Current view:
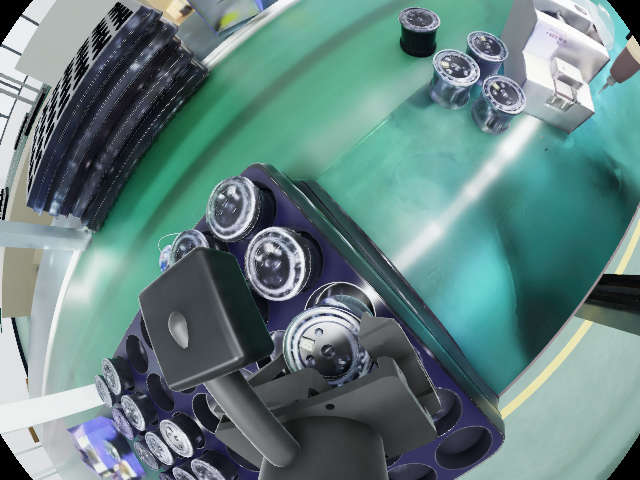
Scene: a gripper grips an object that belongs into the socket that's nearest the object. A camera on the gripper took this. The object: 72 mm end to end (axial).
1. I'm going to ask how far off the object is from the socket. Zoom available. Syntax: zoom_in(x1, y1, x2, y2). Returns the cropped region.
zoom_in(260, 230, 410, 380)
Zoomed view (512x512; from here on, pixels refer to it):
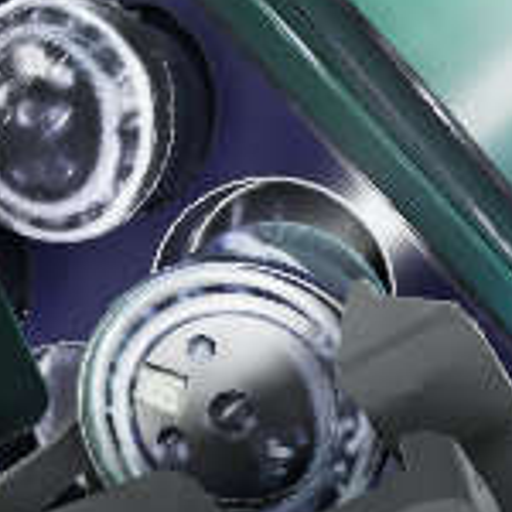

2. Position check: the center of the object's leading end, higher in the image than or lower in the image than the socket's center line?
Lower

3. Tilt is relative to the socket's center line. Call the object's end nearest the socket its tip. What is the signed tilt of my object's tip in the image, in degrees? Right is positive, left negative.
-2.0°

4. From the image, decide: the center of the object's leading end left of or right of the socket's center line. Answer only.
Right
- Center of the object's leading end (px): (276, 336)
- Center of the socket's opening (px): (269, 298)
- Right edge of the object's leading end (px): (395, 339)
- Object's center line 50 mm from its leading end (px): (247, 386)
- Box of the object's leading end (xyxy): [161, 221, 395, 445]
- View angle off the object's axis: 16.5°

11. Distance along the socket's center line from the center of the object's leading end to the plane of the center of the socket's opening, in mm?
Can't tell exactly at this size: probably 0 to 14 mm. A closer look would help.
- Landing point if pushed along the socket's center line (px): (280, 330)
